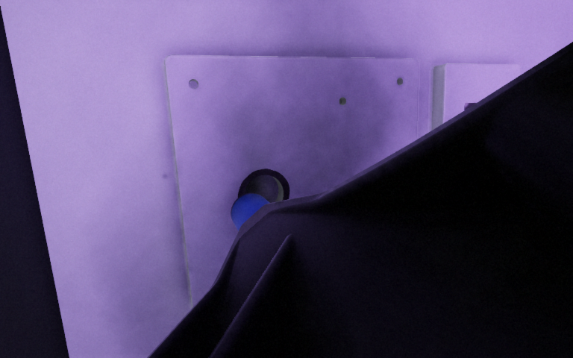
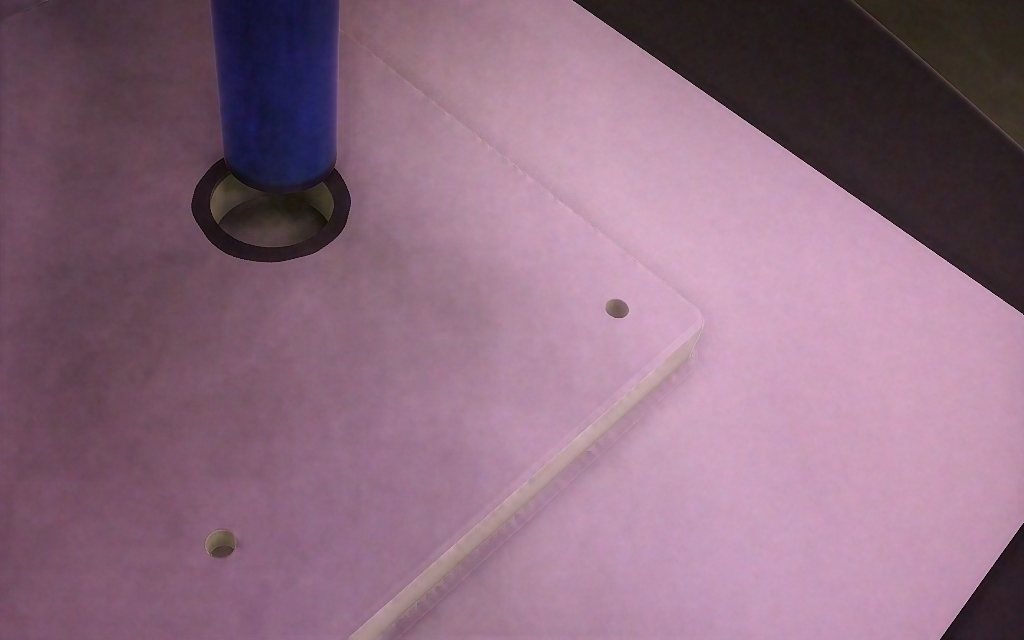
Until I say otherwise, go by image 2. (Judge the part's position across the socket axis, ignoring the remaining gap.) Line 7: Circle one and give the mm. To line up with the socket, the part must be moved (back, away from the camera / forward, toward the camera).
Forward, toward the camera, 8.8 mm

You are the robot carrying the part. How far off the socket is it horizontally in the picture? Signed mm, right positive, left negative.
+1.4 mm
